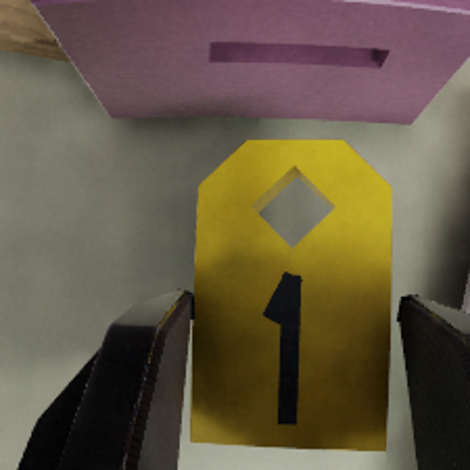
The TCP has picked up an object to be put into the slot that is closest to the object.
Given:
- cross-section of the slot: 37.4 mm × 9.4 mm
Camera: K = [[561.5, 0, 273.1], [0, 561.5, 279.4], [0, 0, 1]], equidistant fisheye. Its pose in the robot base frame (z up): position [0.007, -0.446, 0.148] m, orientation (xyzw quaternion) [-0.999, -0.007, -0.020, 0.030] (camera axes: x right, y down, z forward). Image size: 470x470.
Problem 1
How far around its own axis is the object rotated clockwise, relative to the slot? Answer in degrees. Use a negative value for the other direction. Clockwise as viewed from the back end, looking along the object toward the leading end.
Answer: -8.9
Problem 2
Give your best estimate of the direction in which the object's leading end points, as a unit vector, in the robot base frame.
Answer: [0.02, 1.00, -0.01]
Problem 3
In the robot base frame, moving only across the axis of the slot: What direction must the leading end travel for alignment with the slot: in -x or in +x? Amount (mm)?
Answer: +x, 0.4 mm
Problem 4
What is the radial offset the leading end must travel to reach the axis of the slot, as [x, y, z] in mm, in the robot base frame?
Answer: [0.4, 0.0, -2.8]
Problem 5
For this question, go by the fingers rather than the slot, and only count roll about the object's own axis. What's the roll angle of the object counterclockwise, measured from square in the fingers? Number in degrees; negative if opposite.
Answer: 8.9
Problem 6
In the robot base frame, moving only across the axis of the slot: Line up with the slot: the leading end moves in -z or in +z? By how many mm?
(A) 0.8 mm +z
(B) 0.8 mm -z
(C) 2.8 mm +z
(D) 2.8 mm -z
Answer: D
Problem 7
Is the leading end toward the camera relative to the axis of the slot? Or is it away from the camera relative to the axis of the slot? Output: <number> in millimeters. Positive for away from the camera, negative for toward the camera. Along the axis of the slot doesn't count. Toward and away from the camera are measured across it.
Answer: -2.8
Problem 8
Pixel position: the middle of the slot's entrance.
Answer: [297, 54]
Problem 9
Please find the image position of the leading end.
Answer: [296, 144]
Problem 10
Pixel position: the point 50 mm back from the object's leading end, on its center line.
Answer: [289, 407]
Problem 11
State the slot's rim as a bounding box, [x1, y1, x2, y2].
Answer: [206, 42, 390, 68]
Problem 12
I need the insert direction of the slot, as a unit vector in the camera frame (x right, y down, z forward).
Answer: [0.01, -1.00, 0.06]
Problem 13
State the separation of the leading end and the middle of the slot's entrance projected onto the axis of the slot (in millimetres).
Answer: 21.0 mm
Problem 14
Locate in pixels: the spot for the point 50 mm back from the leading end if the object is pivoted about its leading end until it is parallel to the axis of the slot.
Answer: [293, 407]
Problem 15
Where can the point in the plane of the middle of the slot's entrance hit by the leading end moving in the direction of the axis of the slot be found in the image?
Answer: [296, 48]
